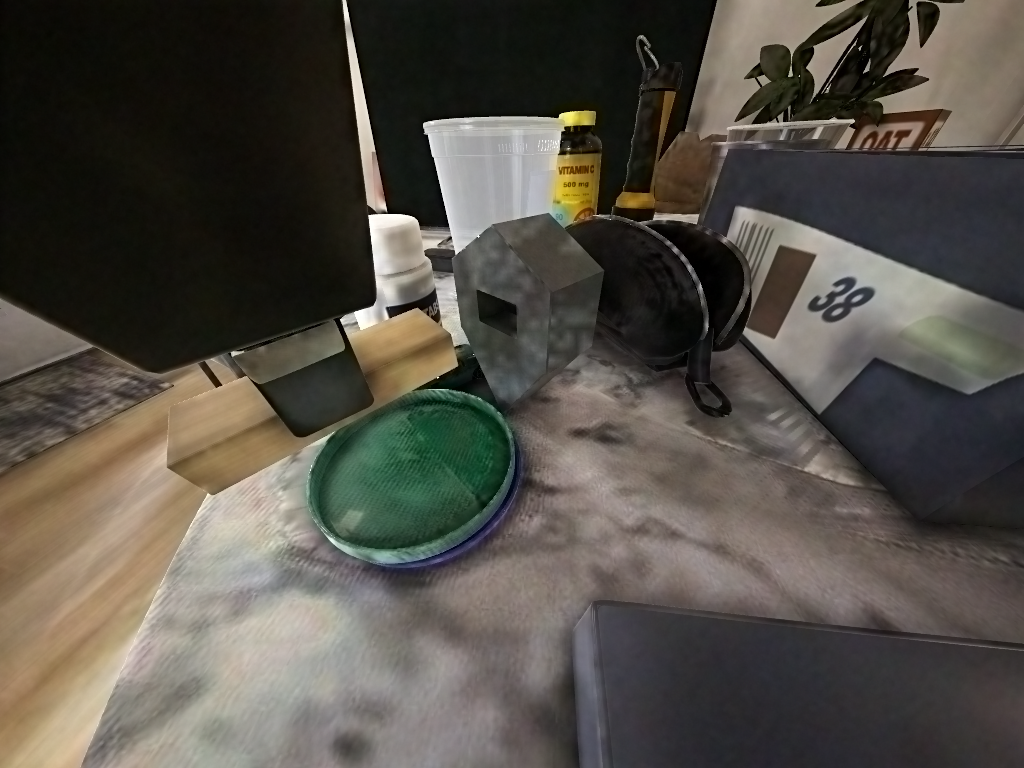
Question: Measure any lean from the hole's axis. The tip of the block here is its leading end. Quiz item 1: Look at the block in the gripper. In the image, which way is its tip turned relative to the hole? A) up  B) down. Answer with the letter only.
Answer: A

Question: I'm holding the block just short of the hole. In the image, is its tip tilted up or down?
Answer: Up

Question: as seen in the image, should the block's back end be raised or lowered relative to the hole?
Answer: it should be raised.

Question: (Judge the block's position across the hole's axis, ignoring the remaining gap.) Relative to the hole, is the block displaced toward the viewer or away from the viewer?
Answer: Toward the viewer

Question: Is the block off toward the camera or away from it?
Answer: toward

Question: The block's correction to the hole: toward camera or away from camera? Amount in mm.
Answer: Away from camera, 6.3 mm.

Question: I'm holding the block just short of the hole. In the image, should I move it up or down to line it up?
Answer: down

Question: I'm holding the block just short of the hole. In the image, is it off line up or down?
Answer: up

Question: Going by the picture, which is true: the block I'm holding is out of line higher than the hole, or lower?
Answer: higher

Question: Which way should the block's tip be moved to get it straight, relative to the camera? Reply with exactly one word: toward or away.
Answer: away

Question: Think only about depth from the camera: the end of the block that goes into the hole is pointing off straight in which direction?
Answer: Toward the camera
